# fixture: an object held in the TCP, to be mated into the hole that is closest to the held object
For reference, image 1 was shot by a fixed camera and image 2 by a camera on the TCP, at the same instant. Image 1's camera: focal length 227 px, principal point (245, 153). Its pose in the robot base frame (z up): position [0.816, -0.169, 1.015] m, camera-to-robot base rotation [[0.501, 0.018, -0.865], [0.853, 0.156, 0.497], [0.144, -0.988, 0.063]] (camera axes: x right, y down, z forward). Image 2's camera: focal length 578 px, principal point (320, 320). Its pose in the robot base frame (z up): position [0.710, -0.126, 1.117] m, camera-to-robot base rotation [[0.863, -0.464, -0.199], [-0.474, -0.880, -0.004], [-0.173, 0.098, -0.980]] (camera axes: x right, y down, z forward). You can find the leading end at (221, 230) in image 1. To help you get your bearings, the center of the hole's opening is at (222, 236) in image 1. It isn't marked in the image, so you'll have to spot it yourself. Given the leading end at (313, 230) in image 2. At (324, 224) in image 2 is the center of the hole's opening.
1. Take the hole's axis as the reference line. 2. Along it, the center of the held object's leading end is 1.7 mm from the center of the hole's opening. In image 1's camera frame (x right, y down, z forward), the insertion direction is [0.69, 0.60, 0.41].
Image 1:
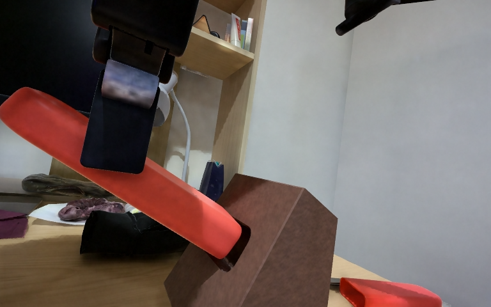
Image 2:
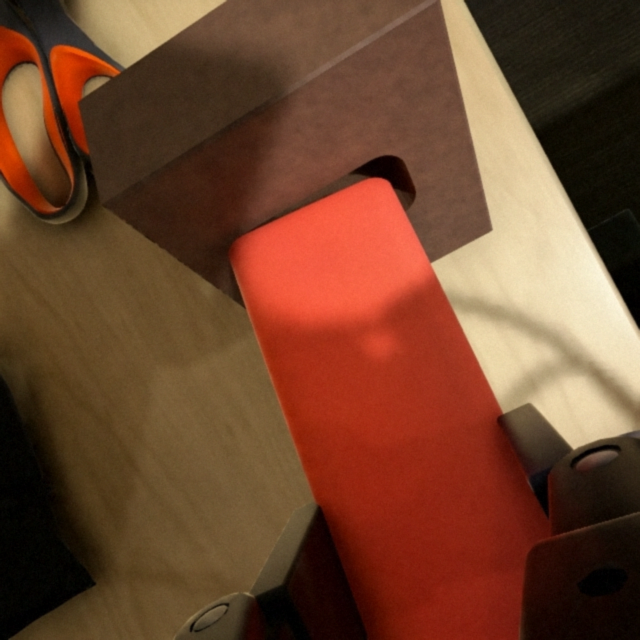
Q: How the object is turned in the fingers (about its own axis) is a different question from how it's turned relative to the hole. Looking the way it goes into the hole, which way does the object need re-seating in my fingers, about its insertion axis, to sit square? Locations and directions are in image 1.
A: Counterclockwise
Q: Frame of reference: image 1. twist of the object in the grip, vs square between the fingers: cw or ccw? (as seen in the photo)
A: cw
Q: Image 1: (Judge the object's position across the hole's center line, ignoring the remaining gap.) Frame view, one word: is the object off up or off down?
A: up
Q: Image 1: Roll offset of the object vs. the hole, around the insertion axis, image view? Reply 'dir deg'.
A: cw 8
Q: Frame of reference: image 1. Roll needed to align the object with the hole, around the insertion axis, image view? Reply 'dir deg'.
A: ccw 8
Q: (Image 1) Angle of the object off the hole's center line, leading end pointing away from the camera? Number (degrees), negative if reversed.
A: -1
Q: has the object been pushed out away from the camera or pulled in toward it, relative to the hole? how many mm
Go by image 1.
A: pushed out away from the camera, 3 mm
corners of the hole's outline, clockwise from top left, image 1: (218, 208), (255, 230), (227, 278), (197, 242)
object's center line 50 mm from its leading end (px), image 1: (150, 184)
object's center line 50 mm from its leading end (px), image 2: (390, 414)
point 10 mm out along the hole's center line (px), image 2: (338, 255)
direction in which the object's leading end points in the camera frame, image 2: [-0.32, -0.83, 0.46]
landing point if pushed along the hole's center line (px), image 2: (311, 225)
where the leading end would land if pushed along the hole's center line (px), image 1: (223, 231)
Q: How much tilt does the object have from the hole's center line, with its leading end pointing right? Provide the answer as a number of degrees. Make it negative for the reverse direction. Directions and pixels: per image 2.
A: 1
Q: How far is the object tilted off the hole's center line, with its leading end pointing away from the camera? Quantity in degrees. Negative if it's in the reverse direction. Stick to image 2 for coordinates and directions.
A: 0
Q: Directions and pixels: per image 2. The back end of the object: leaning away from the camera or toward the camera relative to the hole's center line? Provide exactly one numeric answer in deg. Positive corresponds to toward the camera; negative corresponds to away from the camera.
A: 0
